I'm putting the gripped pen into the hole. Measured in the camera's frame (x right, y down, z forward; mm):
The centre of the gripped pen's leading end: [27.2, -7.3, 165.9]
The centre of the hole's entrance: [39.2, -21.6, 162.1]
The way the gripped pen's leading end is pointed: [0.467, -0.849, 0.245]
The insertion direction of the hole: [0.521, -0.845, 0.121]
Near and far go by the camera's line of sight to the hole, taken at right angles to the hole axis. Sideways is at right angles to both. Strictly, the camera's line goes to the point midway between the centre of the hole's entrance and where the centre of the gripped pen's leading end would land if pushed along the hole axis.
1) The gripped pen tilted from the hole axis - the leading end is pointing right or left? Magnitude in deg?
Left, 4°

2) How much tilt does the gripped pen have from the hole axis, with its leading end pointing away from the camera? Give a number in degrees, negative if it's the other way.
7

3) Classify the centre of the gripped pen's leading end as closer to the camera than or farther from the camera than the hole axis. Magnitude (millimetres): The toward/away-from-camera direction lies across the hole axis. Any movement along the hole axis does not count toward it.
Farther, 5.6 mm

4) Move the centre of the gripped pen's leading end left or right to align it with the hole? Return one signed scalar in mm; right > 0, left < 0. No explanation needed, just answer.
3.4
